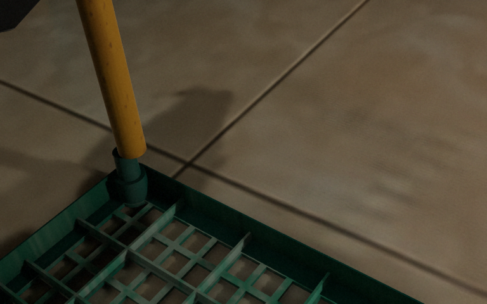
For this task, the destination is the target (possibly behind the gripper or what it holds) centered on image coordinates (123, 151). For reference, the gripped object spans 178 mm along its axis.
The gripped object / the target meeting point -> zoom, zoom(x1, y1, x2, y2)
zoom(80, 80, 200, 200)
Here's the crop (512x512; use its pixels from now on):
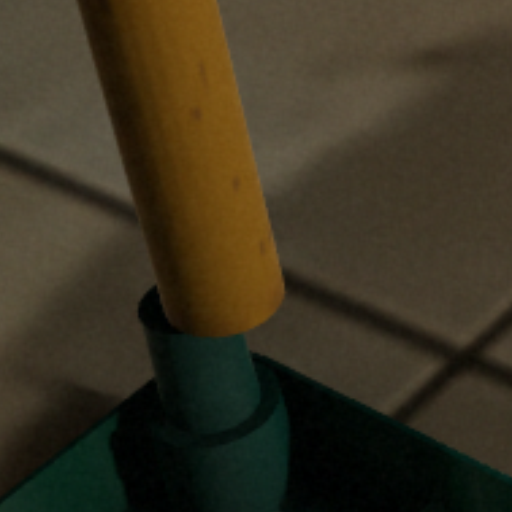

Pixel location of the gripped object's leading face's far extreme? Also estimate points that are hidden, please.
(214, 262)

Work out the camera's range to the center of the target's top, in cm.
40.5 cm

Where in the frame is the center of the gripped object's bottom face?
(224, 298)

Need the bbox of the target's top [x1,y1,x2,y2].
[138, 272, 231, 334]

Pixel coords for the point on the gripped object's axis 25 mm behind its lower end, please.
(192, 176)

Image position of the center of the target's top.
(184, 303)

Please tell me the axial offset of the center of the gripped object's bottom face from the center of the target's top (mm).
3 mm

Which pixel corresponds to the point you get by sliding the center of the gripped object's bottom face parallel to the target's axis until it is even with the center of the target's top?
(227, 310)

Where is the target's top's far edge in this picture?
(177, 274)

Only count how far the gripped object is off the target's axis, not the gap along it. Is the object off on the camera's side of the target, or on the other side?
the camera's side

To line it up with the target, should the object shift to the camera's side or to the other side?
the other side
